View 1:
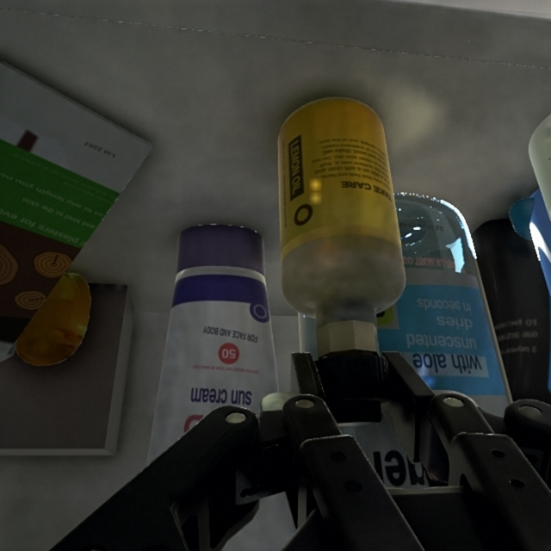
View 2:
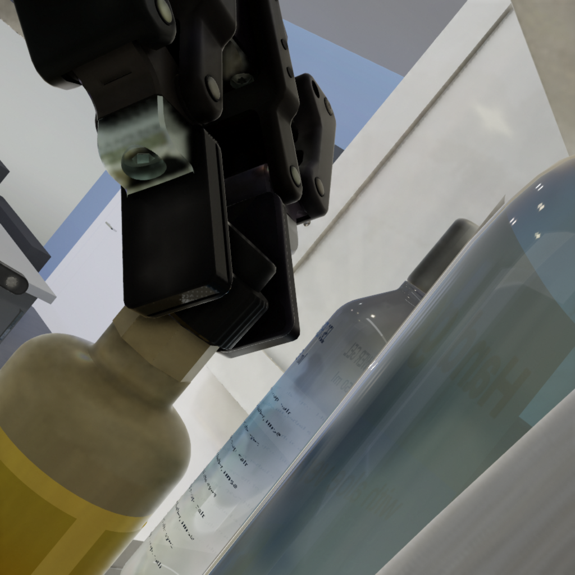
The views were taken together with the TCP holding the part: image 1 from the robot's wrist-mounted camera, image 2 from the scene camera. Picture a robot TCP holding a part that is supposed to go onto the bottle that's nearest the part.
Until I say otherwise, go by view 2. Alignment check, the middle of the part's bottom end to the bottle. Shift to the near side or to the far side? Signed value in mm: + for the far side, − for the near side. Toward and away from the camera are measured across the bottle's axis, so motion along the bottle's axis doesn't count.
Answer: 0.5

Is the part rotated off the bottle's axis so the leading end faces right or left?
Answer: left

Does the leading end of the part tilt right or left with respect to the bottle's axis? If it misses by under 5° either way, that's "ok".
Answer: ok

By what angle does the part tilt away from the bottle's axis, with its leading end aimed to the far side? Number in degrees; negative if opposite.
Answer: 1

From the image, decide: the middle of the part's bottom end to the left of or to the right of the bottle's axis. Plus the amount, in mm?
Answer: left, 0.5 mm
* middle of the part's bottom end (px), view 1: (347, 362)
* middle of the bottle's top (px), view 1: (349, 358)
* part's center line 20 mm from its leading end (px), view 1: (353, 422)
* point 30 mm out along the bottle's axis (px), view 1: (357, 448)
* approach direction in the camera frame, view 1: [-0.02, -0.90, 0.43]
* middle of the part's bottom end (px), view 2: (184, 308)
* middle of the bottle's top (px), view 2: (181, 316)
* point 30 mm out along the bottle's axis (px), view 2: (267, 211)
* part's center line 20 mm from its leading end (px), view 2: (245, 242)
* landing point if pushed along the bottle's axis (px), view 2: (179, 314)
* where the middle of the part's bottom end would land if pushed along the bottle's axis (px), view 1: (347, 357)
